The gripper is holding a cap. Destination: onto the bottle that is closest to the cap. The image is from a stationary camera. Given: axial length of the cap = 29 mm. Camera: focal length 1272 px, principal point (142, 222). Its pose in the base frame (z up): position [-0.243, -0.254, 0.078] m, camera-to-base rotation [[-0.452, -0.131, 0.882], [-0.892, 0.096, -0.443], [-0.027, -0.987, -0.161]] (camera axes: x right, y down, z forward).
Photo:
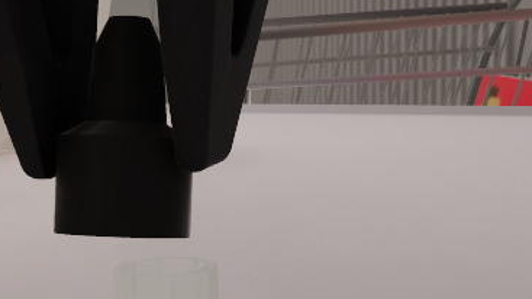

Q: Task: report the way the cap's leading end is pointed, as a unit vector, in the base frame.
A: [-0.10, 0.11, -0.99]

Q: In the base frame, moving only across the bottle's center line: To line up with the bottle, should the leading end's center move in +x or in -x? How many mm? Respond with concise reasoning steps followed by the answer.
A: Move right ≈ 5.7 mm, along [-0.45, -0.89, 0.00]
Move away from the camera ≈ 0.4 mm, along [0.89, -0.45, 0.00]
x: 5.7 × -0.45 + 0.4 × 0.89 = -2.2 mm
=> 2.2 mm -x

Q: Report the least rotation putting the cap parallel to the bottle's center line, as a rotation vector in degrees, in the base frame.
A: [-6, -6, 0]

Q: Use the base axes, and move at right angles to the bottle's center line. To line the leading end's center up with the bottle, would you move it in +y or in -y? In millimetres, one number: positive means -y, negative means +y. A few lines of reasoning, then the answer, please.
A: Move right ≈ 5.7 mm, along [-0.45, -0.89, 0.00]
Move away from the camera ≈ 0.4 mm, along [0.89, -0.45, 0.00]
y: 5.7 × -0.89 + 0.4 × -0.45 = -5.3 mm
=> 5.3

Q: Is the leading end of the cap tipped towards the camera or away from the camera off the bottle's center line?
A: Towards

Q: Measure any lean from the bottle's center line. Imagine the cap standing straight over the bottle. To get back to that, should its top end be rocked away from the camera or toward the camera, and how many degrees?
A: Toward the camera, 8 degrees.

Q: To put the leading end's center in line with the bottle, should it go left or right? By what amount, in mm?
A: 5.7 mm right

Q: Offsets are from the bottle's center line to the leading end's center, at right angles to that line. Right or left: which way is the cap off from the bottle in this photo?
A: It's off to the left.
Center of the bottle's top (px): (165, 265)
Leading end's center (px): (121, 235)
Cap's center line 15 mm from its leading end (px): (124, 124)
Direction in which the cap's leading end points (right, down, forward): [-0.02, 1.00, 0.02]
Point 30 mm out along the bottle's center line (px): (159, 41)
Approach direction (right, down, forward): [0.03, 0.99, 0.16]
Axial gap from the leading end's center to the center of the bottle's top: 4.3 mm
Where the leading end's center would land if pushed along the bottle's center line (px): (122, 266)
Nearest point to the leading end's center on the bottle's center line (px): (164, 234)
